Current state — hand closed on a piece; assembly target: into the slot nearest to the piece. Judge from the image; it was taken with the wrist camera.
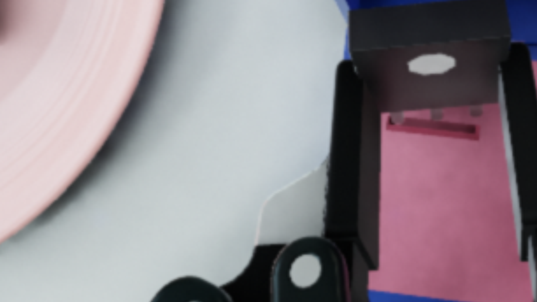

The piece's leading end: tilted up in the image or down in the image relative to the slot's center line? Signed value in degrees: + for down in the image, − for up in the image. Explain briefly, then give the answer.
Leading end at [437, 119]
50 mm back along its center line: [428, 32]
If it were straight, that would be at [441, 151]
The difference has a component of 116.6 px up in the image
At about 5.42 px/mm, that's 116.6 / 5.42 = 21.5 mm
Its back end leans asin(21.5 / 50) = 25° that way, so its leading end points down in the image
=> +25
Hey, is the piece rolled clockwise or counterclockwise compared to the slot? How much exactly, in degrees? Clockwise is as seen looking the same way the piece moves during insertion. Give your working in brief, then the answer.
Across its leading end, its midline runs from [396, 122] to [478, 115]
Matched to the slot, that would run from [396, 114] to [478, 123]
So it's rolled about 11° counterclockwise
=> Counterclockwise, 11°
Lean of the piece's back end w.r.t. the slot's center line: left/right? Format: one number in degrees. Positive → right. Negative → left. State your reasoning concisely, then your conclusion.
Leading end at [437, 119]
50 mm back along its center line: [428, 32]
If it were straight, that would be at [441, 151]
The difference has a component of 11.9 px left
At about 5.38 px/mm, that's 11.9 / 5.38 = 2.2 mm
Its back end leans asin(2.2 / 50) = 3° that way, so its leading end points right
=> -3
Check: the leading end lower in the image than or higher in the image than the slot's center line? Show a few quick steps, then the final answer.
Leading end at [437, 119], slot at [432, 127]
Gap along the axis ≈ 1.9 mm
Pushed straight in, it lands at [437, 118]
Its miss has a component of 9.6 px up in the image
Scale that way ≈ 3.8 px/mm
Offset = 9.6 / 3.8 = 2.5 mm
=> Higher
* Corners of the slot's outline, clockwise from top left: [387, 114], [480, 125], [478, 141], [385, 130]
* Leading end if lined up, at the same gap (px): [432, 128]
